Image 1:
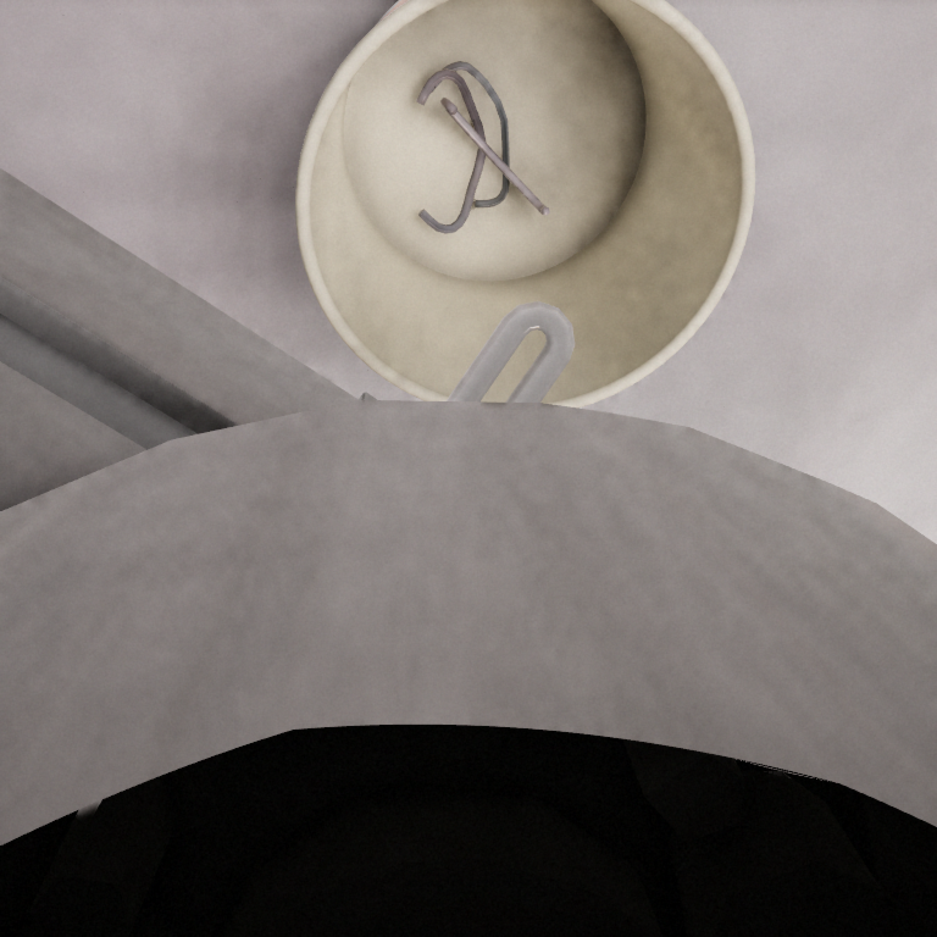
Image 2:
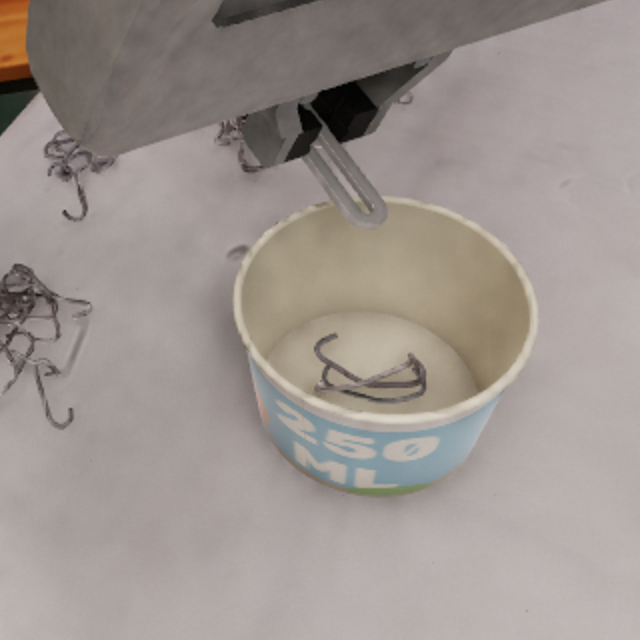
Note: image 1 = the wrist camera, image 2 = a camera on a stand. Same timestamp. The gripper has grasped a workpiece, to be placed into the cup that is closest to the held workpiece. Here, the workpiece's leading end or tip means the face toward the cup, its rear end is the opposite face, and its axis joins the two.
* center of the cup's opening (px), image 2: x=378, y=296
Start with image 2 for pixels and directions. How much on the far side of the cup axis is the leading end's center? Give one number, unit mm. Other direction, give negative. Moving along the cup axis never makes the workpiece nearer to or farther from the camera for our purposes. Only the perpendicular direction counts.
23
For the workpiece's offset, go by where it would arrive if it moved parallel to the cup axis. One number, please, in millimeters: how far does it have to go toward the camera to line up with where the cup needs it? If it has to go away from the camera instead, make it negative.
+23 mm
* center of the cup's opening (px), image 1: x=528, y=223
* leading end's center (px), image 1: x=462, y=442
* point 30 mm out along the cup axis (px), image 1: x=550, y=282
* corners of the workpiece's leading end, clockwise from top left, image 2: x=257, y=99, x=291, y=88, x=392, y=222, x=356, y=236
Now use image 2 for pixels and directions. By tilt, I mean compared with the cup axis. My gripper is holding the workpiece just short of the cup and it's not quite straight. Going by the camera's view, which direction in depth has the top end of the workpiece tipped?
Toward the camera
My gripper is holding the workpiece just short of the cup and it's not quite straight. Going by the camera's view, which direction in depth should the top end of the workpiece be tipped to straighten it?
Away from the camera
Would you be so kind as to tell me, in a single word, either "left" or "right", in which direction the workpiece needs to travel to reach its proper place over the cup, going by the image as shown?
right
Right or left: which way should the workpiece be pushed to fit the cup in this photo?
It should be pushed to the right.
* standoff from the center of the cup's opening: 42 mm
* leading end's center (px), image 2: x=322, y=158
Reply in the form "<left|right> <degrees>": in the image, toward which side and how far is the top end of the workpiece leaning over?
right 19
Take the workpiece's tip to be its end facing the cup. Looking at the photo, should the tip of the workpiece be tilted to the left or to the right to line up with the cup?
To the right.
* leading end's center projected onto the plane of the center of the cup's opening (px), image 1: x=448, y=340
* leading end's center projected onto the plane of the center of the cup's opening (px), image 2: x=318, y=241
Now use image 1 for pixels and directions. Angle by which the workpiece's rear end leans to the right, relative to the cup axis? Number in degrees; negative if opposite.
4
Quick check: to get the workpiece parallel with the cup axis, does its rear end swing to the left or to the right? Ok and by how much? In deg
4° left
